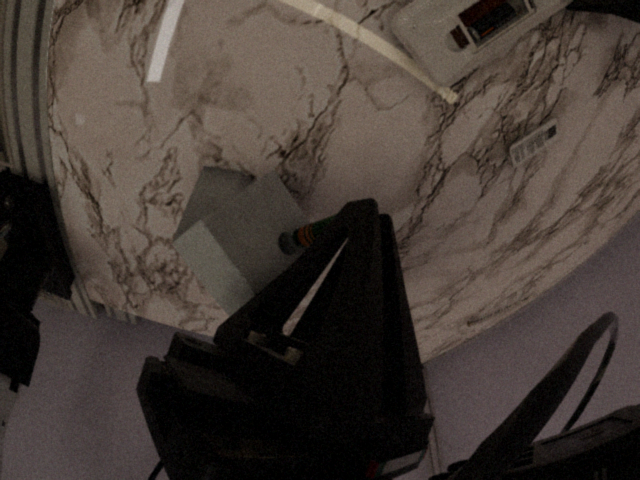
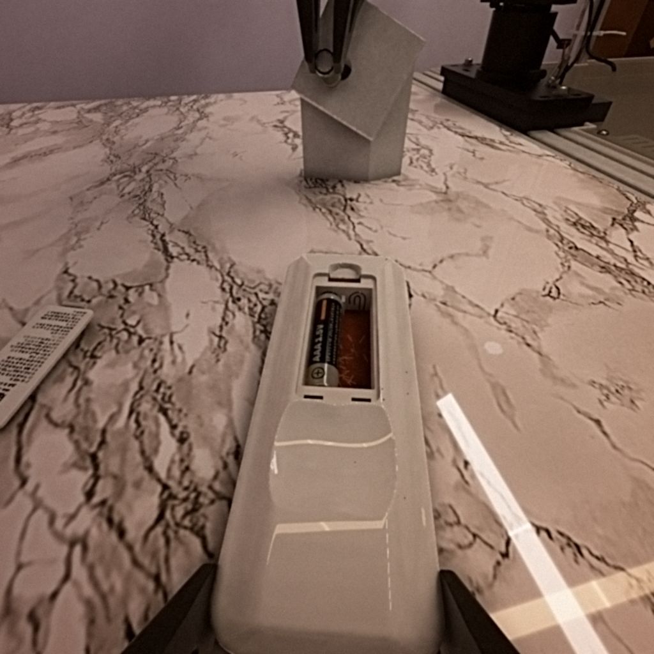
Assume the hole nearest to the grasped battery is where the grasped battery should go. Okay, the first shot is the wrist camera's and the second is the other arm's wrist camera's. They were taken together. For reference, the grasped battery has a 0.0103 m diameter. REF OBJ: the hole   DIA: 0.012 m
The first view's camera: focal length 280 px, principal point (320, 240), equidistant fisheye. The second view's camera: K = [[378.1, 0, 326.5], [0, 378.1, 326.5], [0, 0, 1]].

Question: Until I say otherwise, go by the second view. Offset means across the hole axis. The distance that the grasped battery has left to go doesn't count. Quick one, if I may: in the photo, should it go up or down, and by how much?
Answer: Up, 5 mm
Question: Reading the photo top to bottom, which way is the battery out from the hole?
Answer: Toward the bottom
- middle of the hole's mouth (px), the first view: (287, 243)
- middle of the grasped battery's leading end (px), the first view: (298, 238)
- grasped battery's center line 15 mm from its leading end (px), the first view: (319, 231)
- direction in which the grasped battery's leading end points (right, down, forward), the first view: [-0.72, 0.23, 0.65]
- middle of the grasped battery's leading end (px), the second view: (331, 77)
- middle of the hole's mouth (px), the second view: (340, 67)
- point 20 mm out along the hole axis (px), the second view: (339, 60)
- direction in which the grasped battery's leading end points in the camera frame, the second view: [0.09, -0.42, 0.90]
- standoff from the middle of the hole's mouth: 1 mm
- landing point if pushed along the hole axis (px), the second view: (332, 77)
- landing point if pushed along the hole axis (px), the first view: (296, 239)
